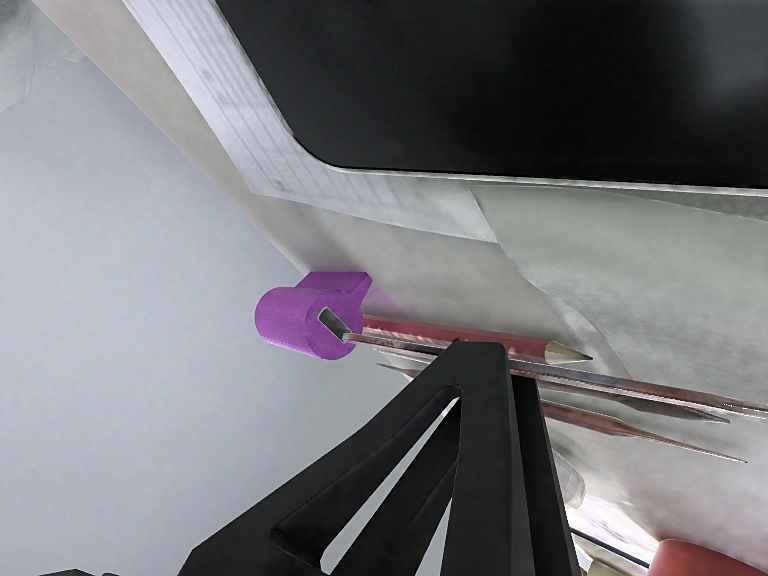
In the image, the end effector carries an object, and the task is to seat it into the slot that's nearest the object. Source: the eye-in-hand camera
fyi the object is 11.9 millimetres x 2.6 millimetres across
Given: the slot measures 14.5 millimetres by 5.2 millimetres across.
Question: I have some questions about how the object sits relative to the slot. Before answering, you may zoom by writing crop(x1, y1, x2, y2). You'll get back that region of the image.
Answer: crop(260, 270, 430, 440)
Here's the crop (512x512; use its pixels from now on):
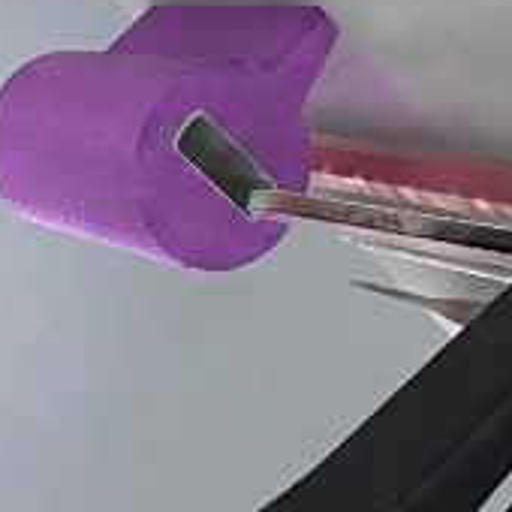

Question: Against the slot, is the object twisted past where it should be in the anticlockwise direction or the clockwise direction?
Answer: anticlockwise

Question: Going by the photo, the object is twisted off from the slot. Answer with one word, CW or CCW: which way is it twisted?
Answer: CCW

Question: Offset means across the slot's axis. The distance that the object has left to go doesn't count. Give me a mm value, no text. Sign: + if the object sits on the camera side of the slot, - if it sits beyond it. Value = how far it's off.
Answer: -4.0

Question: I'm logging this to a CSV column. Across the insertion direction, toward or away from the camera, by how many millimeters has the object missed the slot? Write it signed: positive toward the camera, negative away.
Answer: -4.0

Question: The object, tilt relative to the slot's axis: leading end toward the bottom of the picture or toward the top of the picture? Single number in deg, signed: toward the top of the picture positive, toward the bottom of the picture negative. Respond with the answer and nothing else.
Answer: -1.2

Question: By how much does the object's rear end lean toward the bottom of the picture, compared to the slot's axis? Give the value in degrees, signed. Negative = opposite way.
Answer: -1.2

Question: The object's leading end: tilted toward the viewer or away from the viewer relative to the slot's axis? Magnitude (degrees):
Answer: Toward, 6.5°

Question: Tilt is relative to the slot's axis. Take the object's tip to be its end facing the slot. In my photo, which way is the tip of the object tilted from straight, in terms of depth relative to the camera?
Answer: Toward the camera
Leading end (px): [259, 204]
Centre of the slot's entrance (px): [226, 166]
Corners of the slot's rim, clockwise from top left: [199, 110], [276, 185], [253, 220], [173, 145]
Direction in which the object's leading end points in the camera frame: [-0.71, -0.03, 0.70]
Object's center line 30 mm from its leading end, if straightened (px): [427, 240]
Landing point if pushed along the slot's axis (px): [248, 202]
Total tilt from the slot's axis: 6.6°
